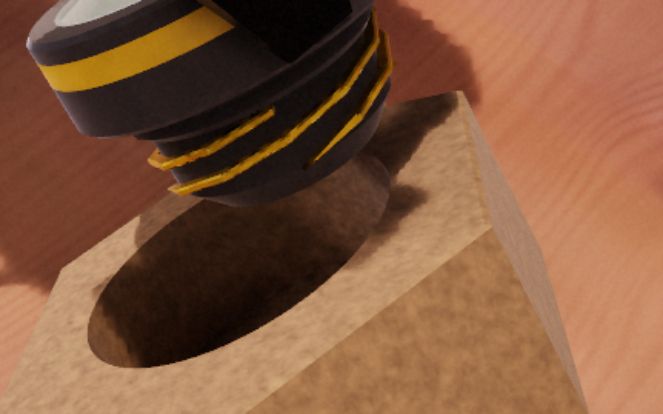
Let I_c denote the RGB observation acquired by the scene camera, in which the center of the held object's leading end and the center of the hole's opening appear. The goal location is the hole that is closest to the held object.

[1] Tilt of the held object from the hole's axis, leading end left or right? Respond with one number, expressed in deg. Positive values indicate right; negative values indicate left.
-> -1
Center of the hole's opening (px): (234, 250)
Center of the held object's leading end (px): (297, 153)
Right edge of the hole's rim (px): (381, 162)
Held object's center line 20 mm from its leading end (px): (235, 40)
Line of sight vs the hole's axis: 67 degrees
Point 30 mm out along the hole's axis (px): (133, 87)
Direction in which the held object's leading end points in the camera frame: [0.46, 0.82, 0.35]
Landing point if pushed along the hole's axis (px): (322, 199)
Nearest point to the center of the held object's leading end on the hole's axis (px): (206, 206)
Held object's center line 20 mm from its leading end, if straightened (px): (232, 41)
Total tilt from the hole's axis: 1 degree
